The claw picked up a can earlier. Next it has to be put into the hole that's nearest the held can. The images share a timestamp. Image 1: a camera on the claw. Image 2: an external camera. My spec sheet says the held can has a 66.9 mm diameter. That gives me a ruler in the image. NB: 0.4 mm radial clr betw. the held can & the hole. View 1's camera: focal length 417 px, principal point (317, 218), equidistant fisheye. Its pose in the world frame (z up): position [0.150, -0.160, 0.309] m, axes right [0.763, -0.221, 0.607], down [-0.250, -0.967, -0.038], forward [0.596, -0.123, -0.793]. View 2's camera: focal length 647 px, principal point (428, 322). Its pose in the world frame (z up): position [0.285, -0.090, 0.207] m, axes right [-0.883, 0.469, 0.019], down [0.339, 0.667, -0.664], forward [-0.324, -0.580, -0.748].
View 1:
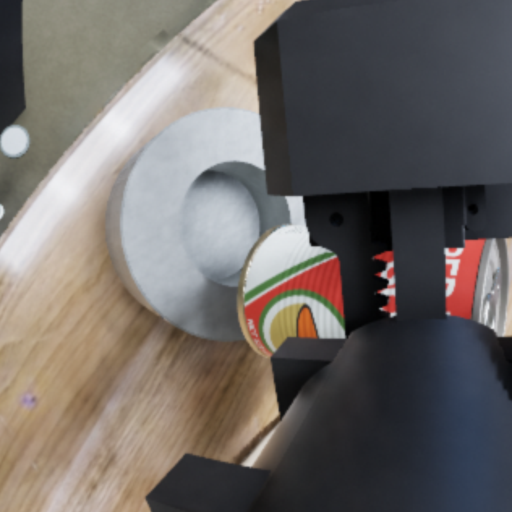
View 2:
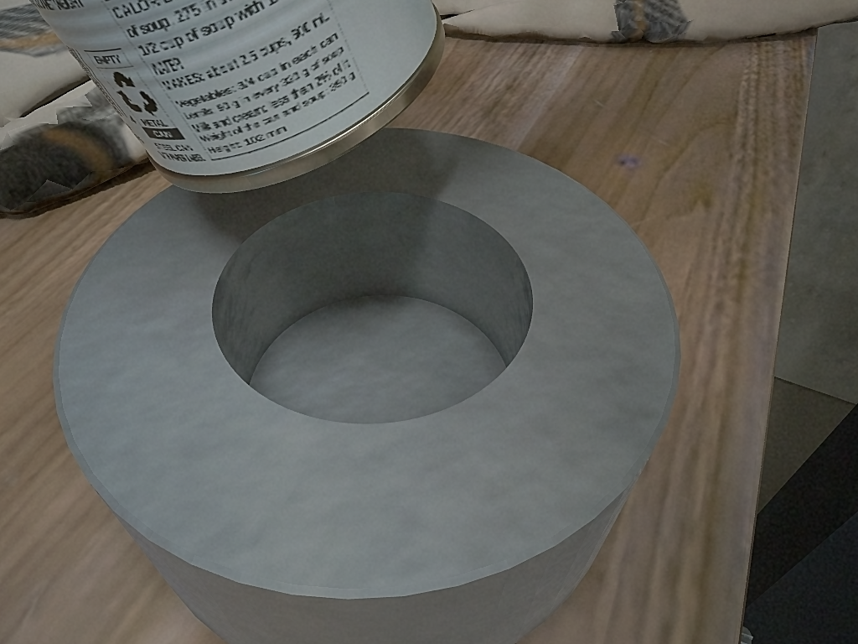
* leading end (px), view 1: (284, 292)
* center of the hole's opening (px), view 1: (238, 223)
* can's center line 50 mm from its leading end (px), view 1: (376, 304)
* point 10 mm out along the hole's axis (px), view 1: (247, 222)
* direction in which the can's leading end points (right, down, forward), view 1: [-0.83, -0.01, 0.56]
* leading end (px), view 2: (295, 86)
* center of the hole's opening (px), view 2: (374, 289)
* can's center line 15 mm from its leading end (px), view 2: (260, 19)
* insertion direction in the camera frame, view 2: [-0.02, 0.66, 0.75]
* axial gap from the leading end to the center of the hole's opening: 29.0 mm
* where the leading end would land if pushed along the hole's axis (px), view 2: (311, 196)
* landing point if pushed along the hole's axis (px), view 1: (256, 286)

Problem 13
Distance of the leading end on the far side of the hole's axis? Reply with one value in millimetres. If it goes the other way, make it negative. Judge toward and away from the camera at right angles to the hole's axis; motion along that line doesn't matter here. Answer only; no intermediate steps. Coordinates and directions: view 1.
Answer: 13.5

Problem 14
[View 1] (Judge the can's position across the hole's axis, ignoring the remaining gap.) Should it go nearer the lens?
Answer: Yes

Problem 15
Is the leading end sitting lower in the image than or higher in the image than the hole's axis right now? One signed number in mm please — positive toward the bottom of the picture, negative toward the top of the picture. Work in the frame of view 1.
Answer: 33.4

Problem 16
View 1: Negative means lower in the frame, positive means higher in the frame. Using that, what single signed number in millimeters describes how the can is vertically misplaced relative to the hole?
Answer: -33.4 mm

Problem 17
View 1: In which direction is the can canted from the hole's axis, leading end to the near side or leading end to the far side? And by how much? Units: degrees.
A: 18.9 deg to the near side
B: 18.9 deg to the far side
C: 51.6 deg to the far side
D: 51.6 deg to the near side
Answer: A

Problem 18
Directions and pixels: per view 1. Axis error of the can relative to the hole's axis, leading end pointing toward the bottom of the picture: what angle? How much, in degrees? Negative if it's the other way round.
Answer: -0.5

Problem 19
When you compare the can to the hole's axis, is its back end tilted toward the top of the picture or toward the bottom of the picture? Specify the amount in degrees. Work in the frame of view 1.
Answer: down, 0.5 deg
